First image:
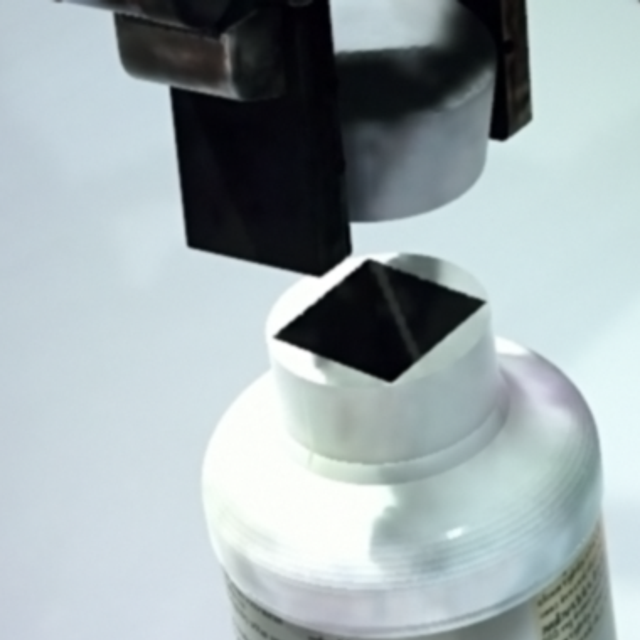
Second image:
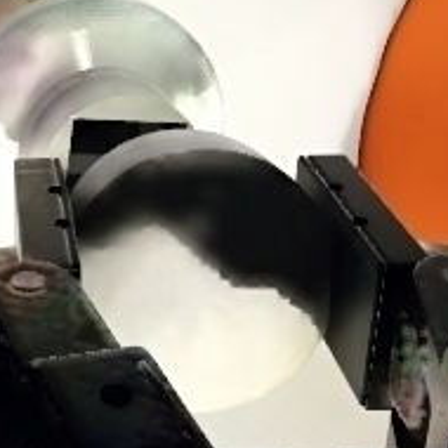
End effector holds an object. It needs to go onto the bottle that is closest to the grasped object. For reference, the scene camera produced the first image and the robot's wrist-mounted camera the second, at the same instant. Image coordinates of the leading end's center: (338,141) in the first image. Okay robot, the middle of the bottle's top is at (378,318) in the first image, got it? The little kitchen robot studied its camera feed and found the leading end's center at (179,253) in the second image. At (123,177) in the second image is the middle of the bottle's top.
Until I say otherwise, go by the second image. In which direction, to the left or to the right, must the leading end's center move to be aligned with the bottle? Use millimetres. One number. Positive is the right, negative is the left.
-1

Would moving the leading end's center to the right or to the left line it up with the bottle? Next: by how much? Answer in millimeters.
1 mm left
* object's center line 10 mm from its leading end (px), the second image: (192,272)
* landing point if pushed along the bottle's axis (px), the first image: (365,320)
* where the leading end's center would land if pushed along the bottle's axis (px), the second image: (128,184)
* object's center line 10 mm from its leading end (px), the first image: (343,75)

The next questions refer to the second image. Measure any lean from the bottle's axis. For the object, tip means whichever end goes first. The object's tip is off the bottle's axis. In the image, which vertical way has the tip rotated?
Down
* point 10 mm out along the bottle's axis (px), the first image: (369,258)

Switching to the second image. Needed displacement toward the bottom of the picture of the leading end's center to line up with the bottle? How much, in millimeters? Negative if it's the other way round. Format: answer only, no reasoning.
-1

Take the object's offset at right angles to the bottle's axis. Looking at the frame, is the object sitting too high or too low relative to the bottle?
Too low

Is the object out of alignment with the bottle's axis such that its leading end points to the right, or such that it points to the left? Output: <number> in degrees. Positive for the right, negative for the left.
8

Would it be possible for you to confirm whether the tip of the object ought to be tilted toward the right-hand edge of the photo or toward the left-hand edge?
It ought to be tilted toward the left-hand edge.
